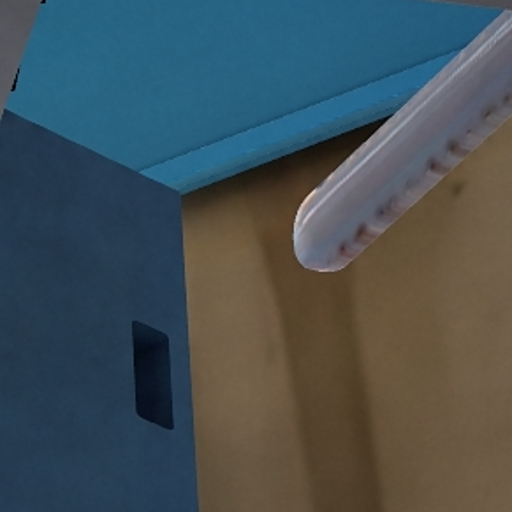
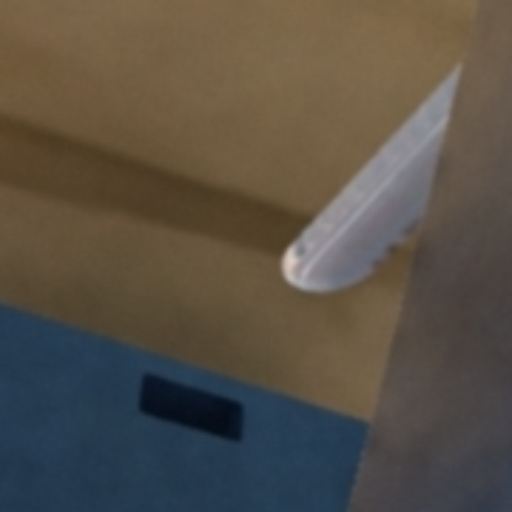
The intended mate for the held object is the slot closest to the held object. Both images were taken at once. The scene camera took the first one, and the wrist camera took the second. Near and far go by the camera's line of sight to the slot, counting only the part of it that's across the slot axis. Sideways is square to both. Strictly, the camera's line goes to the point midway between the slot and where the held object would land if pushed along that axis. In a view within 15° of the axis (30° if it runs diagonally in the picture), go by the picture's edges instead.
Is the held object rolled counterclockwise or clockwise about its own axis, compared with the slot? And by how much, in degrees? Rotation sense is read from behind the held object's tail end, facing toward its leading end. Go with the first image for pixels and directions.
Counterclockwise, 8 degrees

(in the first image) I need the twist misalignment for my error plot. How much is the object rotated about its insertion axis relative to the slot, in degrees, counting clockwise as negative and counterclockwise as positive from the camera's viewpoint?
8°
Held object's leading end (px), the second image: x=305, y=283
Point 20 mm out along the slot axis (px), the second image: x=284, y=309

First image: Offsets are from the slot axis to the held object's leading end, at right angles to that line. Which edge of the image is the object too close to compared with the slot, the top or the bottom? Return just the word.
top

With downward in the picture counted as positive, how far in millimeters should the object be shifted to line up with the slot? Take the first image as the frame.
+1.5 mm
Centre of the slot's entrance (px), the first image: x=152, y=374
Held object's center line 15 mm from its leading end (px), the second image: x=376, y=210

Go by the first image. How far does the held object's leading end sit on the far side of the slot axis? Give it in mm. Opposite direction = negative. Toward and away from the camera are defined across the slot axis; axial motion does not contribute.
0.0

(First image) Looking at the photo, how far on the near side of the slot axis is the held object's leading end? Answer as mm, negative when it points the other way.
0.0
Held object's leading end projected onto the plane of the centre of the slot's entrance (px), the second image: x=183, y=413
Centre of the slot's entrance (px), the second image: x=192, y=407
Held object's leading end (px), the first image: x=300, y=252
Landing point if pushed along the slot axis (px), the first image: x=144, y=363
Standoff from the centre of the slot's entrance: 26.1 mm
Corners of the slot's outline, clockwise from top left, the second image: x=143, y=371, x=244, y=403, x=241, y=443, x=138, y=412
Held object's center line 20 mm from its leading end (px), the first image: x=412, y=147

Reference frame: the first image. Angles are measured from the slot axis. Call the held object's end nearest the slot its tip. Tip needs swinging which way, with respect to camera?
Toward the camera.

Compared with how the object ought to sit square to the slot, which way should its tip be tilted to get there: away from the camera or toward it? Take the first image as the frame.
Toward it

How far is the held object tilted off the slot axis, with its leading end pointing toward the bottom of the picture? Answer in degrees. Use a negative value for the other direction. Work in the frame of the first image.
+6

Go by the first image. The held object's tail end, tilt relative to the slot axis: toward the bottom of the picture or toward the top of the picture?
Up

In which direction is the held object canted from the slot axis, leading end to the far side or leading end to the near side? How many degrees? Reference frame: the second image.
Far side, 6 degrees

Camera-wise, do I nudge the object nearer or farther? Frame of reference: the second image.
farther
